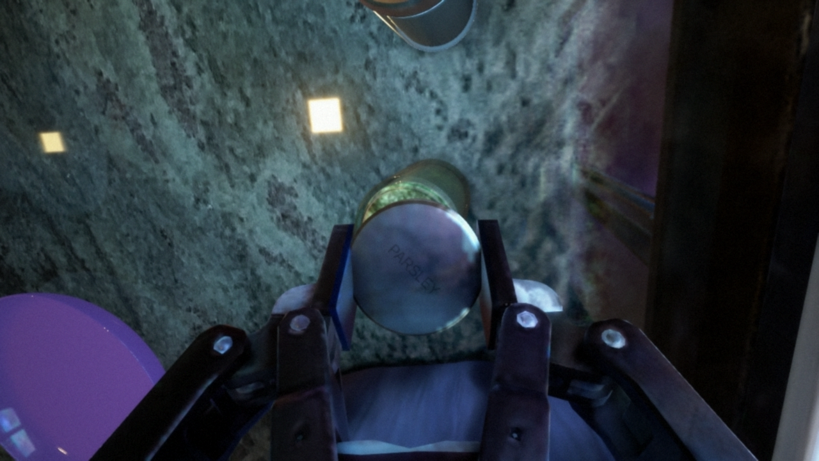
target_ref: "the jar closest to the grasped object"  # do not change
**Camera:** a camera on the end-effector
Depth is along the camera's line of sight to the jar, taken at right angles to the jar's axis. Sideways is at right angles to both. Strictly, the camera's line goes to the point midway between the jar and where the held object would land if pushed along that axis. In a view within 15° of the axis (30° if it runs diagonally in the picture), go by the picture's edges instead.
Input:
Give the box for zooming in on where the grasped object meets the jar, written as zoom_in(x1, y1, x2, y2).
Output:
zoom_in(310, 120, 530, 340)
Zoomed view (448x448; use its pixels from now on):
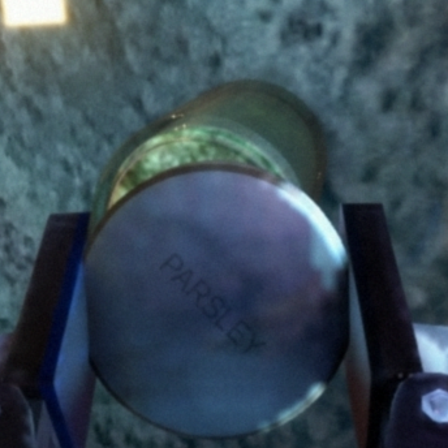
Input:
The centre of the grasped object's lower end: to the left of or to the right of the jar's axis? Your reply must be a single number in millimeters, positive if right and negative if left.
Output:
8.9
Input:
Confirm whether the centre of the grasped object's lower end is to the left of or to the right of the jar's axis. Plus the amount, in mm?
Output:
right, 8.9 mm
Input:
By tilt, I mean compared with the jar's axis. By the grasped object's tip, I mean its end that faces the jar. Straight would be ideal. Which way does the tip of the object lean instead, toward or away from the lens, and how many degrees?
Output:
Away from the lens, 12°
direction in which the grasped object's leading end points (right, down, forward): [0.05, -0.11, 0.99]
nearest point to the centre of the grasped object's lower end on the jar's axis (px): [175, 257]
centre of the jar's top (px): [191, 235]
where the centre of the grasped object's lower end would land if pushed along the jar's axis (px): [228, 265]
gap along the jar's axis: 13.1 mm
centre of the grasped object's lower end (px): [216, 290]
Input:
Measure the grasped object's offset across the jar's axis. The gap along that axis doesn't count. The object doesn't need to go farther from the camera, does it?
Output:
No, it doesn't.
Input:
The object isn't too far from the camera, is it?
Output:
Yes, it is.
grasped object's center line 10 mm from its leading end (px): [213, 301]
